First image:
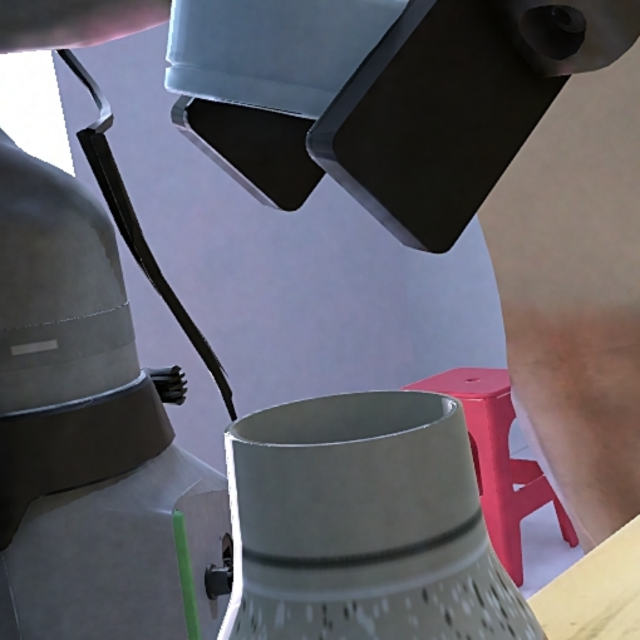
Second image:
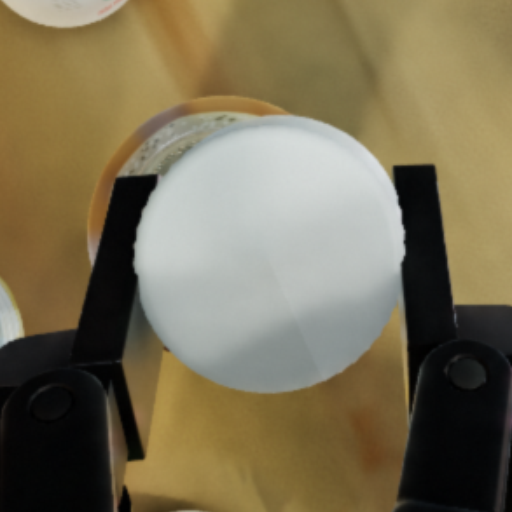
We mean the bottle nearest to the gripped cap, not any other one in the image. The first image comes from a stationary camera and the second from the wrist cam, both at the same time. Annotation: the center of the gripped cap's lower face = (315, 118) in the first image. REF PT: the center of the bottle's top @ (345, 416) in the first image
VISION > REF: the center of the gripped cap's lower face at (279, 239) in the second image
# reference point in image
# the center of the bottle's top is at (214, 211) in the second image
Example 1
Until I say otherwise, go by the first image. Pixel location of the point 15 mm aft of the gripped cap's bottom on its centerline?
(327, 3)
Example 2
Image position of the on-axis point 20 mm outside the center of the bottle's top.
(326, 269)
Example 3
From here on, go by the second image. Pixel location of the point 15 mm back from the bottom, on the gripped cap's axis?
(269, 259)
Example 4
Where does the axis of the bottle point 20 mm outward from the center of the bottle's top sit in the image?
(210, 204)
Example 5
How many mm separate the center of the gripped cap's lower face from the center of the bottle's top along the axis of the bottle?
39.4 mm
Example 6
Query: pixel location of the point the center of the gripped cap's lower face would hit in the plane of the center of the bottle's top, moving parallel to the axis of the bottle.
(275, 245)
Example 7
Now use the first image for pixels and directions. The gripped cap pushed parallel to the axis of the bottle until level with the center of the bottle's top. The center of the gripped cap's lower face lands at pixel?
(351, 395)
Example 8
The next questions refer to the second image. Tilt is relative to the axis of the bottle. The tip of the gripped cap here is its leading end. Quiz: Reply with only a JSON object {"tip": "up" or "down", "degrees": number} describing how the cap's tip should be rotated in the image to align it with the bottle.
{"tip": "down", "degrees": 12.0}
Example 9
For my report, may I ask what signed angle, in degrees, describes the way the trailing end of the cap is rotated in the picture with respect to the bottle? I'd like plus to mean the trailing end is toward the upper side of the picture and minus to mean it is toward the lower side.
-12.0°
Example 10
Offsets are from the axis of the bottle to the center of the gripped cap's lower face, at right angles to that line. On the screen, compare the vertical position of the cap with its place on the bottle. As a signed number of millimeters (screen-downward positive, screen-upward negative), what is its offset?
+6.4 mm
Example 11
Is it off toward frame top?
No
